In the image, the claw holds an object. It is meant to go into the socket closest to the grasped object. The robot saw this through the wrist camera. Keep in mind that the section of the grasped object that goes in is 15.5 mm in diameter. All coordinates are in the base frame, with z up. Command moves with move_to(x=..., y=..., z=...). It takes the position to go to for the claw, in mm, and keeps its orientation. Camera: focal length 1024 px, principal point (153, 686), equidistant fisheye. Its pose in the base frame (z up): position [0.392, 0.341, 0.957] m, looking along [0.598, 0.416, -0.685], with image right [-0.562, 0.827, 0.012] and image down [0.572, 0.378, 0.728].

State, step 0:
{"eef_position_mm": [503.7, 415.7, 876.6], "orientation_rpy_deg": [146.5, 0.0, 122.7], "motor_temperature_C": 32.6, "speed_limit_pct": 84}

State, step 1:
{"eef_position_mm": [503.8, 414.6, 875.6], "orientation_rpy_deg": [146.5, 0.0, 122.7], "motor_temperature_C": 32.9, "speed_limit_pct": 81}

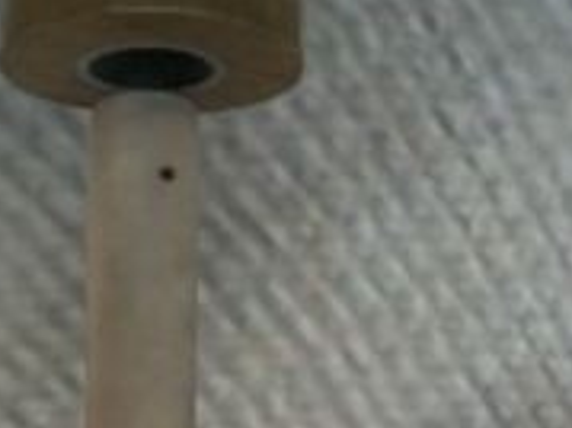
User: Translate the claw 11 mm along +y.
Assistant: move_to(x=503.8, y=425.6, z=875.6)
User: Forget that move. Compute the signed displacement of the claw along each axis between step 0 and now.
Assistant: [0.1, -1.1, -1.0]
